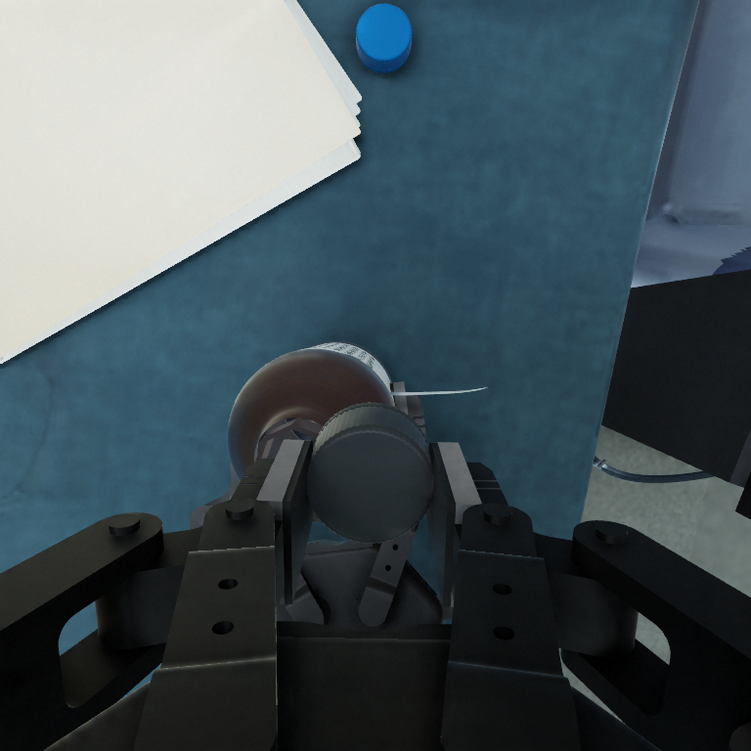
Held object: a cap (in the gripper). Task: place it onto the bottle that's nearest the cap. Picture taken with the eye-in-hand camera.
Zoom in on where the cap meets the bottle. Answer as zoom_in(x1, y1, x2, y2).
zoom_in(220, 260, 580, 620)
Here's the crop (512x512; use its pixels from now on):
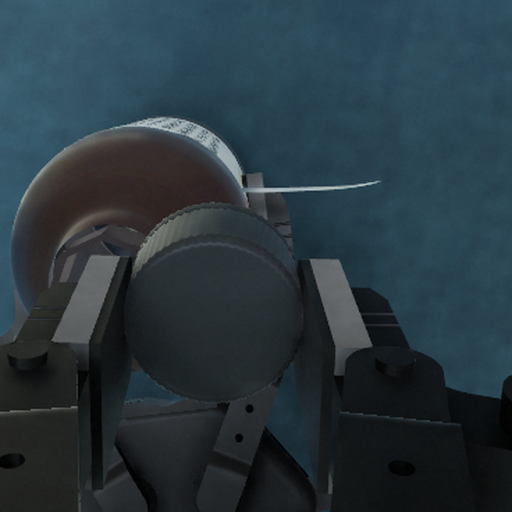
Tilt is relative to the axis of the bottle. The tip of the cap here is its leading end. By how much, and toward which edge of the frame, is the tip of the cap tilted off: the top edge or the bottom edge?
9° toward the top edge
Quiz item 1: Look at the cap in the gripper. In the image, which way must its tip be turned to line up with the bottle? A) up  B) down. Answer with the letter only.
B
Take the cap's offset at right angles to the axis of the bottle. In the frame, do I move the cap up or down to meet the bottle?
down
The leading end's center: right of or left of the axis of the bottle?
Right
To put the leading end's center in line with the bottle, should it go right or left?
Left
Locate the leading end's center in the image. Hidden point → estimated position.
(215, 280)
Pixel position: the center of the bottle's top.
(106, 290)
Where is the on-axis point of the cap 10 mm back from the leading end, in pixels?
(214, 302)
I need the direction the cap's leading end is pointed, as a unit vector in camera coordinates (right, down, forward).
[0.01, -0.24, 0.97]
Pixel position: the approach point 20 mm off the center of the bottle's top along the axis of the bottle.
(91, 313)
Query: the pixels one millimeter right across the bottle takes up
4.7
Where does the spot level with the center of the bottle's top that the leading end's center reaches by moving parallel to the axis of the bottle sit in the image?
(217, 253)
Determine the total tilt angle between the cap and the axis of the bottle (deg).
9
